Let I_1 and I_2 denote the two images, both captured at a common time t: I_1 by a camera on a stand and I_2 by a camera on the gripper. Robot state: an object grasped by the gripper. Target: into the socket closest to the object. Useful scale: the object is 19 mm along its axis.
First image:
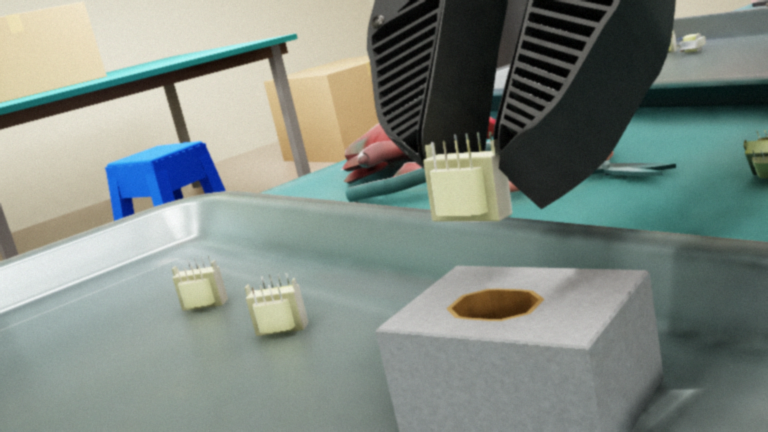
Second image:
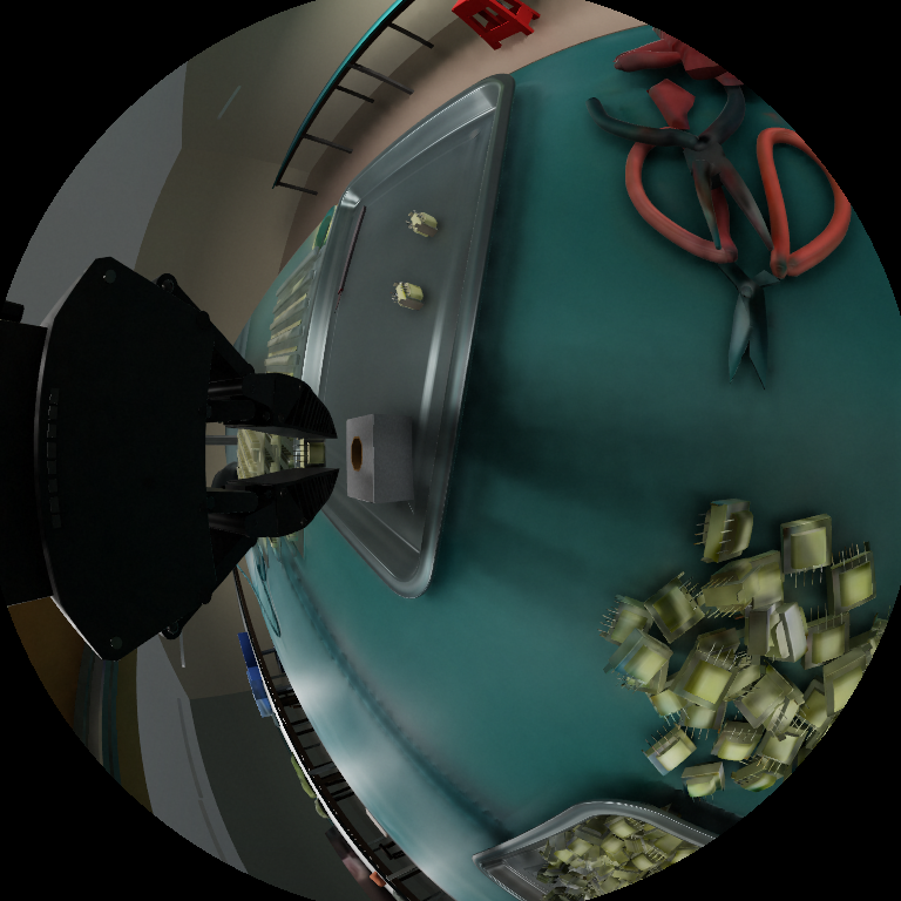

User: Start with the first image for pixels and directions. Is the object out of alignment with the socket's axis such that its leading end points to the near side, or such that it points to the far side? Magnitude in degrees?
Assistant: Near side, 4 deg

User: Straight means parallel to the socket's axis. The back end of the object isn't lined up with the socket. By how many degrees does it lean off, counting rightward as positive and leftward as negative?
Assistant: +3°

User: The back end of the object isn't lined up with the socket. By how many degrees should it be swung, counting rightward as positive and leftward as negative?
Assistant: -3°
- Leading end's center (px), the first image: (472, 218)
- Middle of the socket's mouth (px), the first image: (494, 304)
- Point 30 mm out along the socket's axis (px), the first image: (470, 181)
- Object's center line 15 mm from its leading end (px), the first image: (463, 153)
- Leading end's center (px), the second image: (323, 453)
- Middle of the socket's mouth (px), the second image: (356, 453)
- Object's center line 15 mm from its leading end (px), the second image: (301, 453)
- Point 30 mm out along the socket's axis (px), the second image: (311, 454)
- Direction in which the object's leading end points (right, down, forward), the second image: [0.68, -0.01, 0.73]
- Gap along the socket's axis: 21.8 mm
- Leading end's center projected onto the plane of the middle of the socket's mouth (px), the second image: (355, 452)
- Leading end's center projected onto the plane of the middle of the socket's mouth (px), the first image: (489, 306)

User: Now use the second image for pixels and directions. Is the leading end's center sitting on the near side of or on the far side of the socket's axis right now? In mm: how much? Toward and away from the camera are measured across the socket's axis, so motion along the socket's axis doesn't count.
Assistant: Far side, 1.6 mm

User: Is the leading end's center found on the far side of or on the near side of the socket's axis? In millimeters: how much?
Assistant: Far side, 1.6 mm
